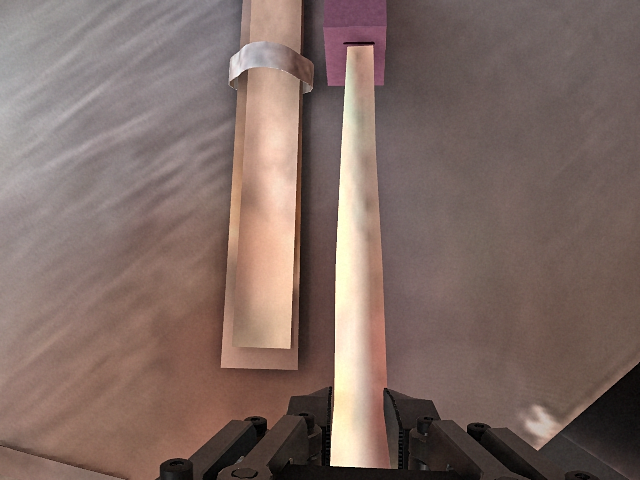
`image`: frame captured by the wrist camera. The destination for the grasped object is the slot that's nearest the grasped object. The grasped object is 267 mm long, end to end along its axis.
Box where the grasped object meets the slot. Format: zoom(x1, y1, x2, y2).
zoom(280, 20, 410, 150)
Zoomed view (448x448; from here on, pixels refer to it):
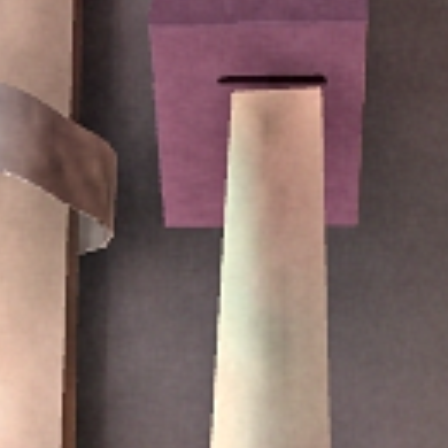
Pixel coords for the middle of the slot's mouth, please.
[271, 79]
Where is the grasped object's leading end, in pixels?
[276, 90]
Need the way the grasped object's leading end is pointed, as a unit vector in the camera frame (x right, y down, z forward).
[0.03, -0.93, 0.35]
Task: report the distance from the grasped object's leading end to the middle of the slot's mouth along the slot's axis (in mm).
3.4 mm
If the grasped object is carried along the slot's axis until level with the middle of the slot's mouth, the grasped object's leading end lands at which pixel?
[277, 71]
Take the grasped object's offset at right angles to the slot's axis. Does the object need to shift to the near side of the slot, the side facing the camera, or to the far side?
far
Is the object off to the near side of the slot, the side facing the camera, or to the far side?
near
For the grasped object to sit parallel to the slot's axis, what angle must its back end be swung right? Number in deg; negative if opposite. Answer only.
0
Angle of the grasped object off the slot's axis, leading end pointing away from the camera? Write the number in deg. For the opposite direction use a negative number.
-5
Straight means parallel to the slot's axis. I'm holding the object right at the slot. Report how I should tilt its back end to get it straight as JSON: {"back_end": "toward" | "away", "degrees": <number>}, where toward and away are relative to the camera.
{"back_end": "toward", "degrees": 5}
